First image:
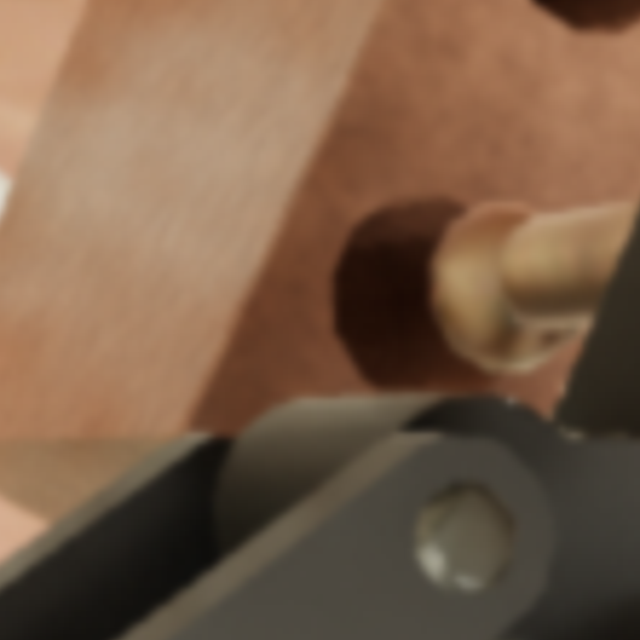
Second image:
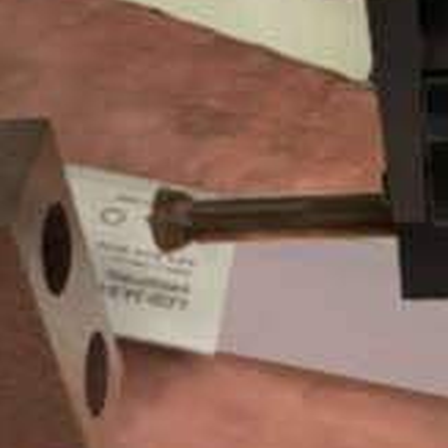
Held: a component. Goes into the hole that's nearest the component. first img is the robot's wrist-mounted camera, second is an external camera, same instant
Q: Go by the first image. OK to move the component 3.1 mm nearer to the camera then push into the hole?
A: Not yet. That move goes the wrong way. Shift the component 3.1 mm further from the camera. Then slide it straight in.
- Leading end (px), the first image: (495, 288)
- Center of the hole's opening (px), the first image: (429, 301)
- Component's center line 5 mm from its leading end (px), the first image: (549, 281)
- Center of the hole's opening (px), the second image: (57, 248)
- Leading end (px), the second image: (156, 220)
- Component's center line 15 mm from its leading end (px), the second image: (280, 215)
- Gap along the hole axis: 12.1 mm
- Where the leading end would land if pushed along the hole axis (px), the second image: (59, 223)
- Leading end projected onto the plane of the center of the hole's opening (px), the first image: (376, 304)
